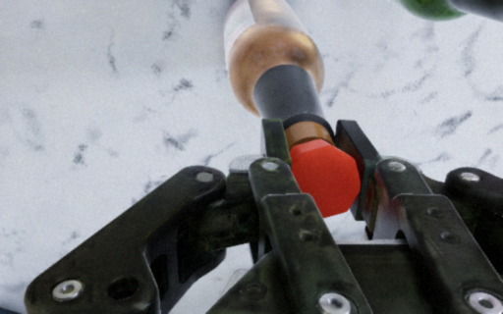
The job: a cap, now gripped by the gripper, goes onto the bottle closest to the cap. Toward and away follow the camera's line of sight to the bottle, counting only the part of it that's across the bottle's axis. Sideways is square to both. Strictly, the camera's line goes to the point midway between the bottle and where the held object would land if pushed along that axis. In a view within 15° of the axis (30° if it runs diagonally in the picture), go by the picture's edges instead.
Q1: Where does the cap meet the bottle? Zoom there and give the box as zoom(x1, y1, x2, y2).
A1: zoom(240, 100, 370, 230)
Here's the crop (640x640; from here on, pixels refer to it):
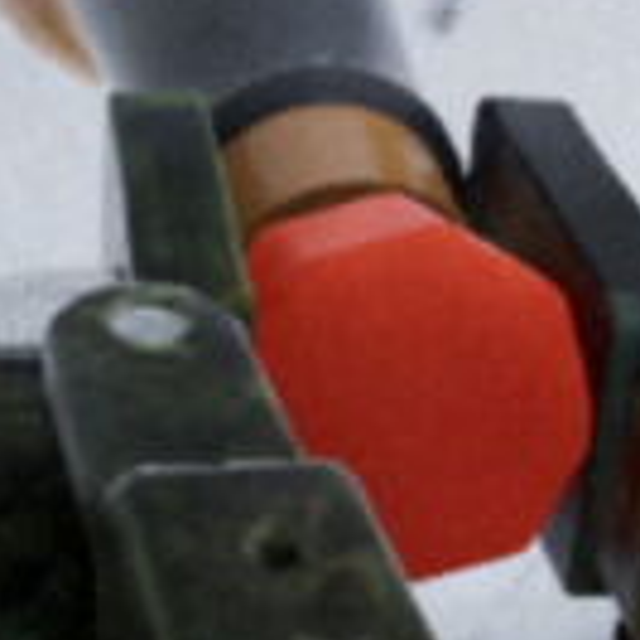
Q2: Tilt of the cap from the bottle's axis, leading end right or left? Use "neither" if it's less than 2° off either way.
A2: Left
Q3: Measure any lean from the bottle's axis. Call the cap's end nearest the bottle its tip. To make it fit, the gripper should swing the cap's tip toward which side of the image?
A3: Right
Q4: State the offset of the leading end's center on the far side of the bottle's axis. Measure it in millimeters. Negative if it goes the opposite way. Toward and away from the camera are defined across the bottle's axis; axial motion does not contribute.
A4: 0.4
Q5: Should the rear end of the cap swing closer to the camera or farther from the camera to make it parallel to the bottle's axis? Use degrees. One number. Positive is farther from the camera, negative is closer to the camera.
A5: 23
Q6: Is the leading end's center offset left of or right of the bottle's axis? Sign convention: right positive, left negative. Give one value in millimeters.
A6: -0.2
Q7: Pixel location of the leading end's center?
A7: (370, 369)
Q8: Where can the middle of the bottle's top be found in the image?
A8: (348, 302)
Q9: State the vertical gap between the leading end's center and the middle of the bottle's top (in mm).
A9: 8.2
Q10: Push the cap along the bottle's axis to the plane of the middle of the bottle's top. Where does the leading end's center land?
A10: (347, 308)
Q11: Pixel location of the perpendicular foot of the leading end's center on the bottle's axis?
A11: (370, 363)
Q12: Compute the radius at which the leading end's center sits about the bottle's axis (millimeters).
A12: 0.5
